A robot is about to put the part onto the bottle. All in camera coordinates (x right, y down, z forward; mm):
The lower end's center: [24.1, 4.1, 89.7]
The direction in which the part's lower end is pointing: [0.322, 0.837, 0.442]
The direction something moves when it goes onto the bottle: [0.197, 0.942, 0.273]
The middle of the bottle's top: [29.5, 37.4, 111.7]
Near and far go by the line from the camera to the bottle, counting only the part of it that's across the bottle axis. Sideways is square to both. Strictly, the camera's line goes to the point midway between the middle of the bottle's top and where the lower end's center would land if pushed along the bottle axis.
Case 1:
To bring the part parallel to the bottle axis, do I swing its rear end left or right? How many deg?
6° right

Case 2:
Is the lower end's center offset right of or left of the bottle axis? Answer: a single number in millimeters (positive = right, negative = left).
4

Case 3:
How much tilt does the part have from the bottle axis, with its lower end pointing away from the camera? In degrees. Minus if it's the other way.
12

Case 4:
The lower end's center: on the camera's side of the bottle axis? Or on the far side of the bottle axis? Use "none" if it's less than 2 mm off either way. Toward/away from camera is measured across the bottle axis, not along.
camera's side
